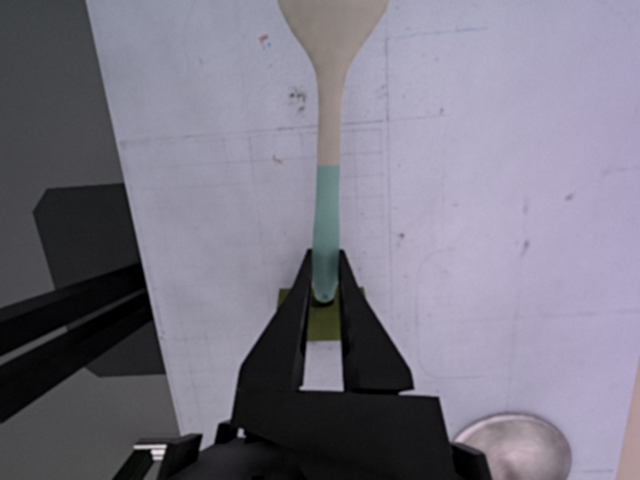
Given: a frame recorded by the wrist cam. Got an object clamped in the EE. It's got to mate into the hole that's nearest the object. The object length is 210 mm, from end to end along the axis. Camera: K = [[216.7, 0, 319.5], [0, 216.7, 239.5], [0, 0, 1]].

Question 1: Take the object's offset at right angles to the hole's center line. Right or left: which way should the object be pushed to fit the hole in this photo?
It should be pushed to the left.
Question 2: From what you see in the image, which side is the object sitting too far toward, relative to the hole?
The right
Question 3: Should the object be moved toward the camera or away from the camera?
away from the camera
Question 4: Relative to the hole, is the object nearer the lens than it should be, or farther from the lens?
Nearer
